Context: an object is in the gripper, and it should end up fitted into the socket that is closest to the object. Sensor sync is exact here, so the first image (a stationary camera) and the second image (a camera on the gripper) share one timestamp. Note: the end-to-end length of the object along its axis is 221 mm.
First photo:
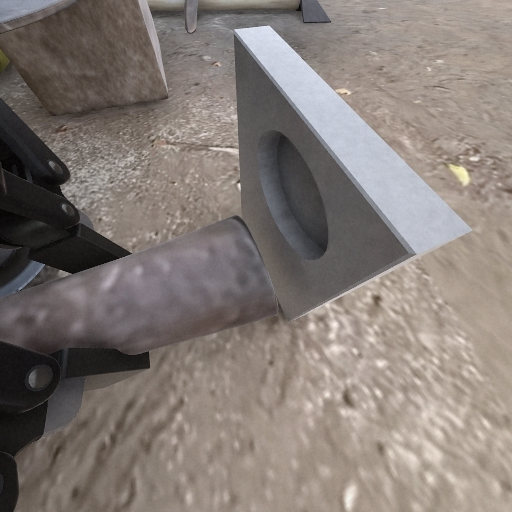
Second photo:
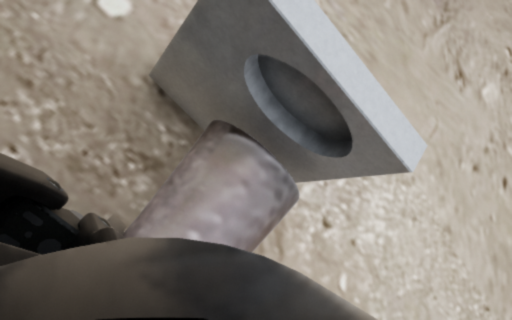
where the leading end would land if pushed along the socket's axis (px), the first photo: (282, 252)
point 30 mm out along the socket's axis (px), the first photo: (212, 218)
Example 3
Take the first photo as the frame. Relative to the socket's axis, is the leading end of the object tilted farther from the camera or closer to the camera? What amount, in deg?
1 deg closer
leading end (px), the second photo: (254, 161)
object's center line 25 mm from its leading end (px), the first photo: (208, 278)
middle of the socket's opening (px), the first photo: (284, 196)
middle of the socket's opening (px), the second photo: (295, 110)
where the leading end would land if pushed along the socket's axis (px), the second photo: (272, 139)
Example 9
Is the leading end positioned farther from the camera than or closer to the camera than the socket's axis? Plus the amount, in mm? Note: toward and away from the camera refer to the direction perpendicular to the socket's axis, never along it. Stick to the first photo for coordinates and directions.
24.0 mm farther
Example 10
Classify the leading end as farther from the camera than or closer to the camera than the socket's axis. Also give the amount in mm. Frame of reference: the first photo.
24.0 mm farther
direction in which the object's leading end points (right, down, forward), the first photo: [0.93, -0.33, 0.18]
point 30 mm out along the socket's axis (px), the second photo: (254, 162)
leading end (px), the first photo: (255, 262)
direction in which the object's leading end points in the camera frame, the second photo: [0.58, -0.72, 0.38]
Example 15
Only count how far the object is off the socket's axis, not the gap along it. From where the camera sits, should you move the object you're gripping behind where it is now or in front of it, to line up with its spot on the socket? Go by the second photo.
In front
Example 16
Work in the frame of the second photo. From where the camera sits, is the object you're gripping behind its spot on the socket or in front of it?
Behind
